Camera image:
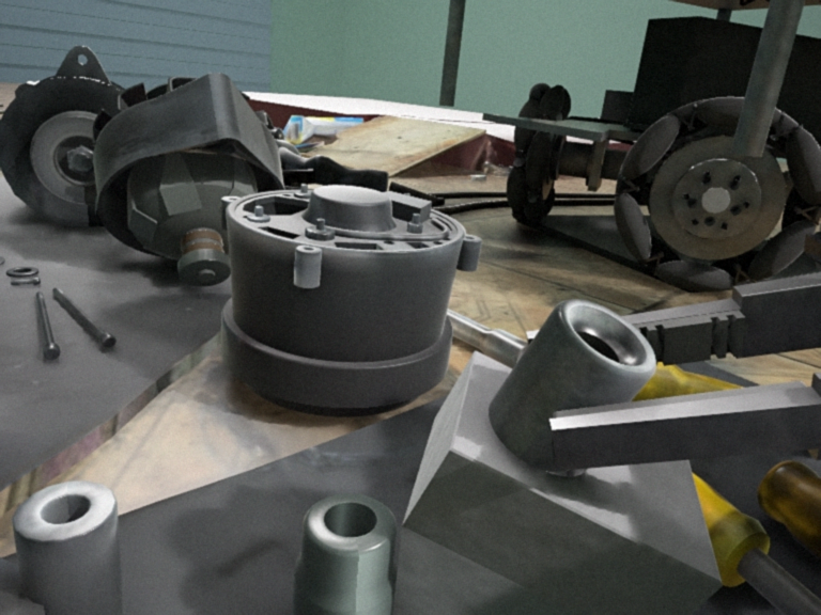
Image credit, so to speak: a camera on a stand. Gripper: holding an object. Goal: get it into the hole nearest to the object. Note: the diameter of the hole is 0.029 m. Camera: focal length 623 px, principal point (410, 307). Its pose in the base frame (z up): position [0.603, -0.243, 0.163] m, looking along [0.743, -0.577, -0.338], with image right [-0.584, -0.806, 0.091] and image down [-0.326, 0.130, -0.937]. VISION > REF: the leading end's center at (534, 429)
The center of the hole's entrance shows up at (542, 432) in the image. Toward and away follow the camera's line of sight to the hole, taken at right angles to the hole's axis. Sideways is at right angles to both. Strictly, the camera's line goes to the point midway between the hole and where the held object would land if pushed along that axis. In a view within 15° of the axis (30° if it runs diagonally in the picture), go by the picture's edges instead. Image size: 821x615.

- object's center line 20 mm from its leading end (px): (574, 377)
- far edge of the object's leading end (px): (551, 406)
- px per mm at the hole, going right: 3.9
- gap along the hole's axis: 1.4 mm
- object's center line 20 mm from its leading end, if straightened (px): (573, 374)
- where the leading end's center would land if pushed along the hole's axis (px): (531, 433)
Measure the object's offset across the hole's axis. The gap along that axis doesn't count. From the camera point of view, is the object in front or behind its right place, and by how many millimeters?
In front, 3.2 mm
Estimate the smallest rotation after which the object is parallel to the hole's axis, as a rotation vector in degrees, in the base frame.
[2, 3, 1]
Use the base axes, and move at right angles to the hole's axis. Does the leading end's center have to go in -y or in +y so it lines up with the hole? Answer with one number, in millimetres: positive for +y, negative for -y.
-3.7
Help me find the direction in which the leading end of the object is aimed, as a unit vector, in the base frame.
[0.38, 0.10, -0.92]
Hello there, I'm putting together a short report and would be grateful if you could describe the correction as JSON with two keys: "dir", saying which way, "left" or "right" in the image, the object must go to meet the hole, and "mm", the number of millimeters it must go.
{"dir": "right", "mm": 2.1}
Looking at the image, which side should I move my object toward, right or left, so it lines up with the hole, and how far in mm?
Right, 2.1 mm
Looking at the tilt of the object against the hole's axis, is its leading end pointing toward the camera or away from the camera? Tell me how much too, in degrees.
away, 3°
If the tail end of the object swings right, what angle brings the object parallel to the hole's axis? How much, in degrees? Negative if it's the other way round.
-2
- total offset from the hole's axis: 3.8 mm
